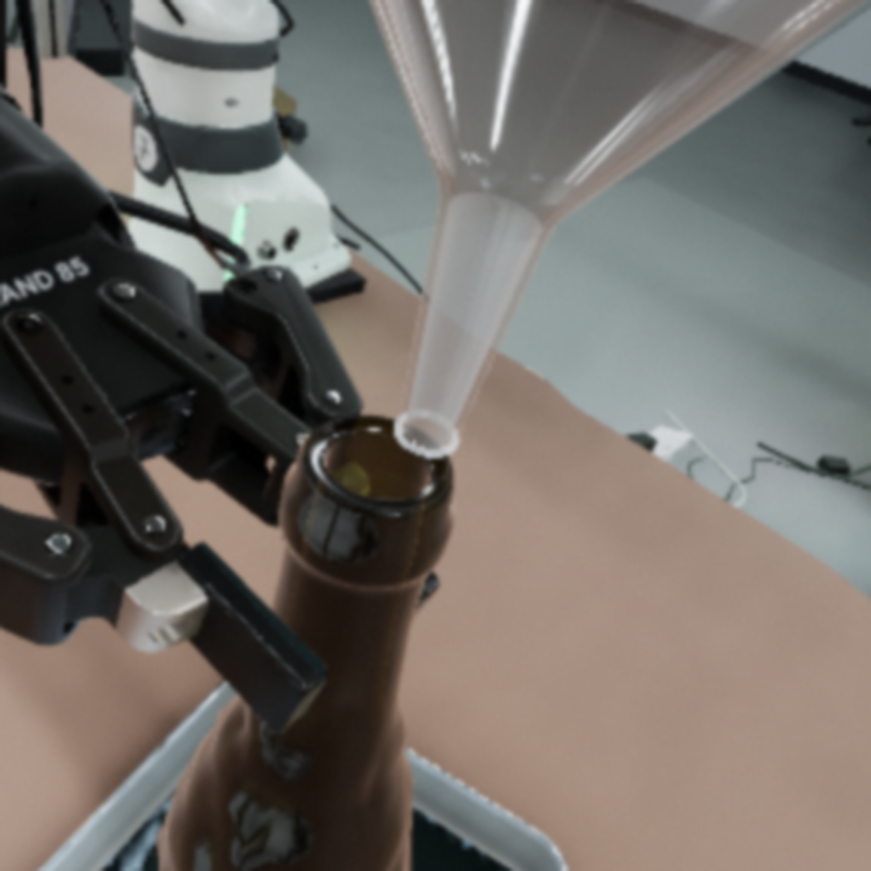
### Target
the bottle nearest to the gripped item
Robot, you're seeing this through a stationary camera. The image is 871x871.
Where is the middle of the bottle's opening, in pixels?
(379, 461)
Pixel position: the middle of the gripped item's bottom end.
(425, 436)
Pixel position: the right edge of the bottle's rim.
(433, 475)
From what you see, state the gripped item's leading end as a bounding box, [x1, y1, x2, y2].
[393, 415, 457, 459]
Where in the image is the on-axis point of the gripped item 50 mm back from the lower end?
(510, 165)
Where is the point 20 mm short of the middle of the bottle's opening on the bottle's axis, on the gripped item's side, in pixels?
(402, 365)
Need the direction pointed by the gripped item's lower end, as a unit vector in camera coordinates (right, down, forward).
[-0.18, 0.64, 0.74]
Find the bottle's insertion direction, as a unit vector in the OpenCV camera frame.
[-0.17, 0.70, 0.70]
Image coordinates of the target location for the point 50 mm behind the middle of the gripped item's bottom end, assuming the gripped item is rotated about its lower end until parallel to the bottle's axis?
(505, 155)
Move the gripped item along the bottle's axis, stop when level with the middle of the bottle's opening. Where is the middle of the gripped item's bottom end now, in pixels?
(422, 446)
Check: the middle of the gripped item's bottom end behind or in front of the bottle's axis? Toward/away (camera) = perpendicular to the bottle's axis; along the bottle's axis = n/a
Behind
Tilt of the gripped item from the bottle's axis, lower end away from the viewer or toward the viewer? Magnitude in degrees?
Away, 4°
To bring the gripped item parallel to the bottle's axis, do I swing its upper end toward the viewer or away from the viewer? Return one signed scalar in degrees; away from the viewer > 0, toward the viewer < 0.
4
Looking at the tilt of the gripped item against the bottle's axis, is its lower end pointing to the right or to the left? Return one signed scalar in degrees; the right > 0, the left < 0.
-1
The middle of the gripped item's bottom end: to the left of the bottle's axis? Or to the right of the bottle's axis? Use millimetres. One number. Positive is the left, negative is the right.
-7
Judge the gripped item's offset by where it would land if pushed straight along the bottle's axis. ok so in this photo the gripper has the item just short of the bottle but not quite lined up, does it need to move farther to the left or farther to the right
farther to the left
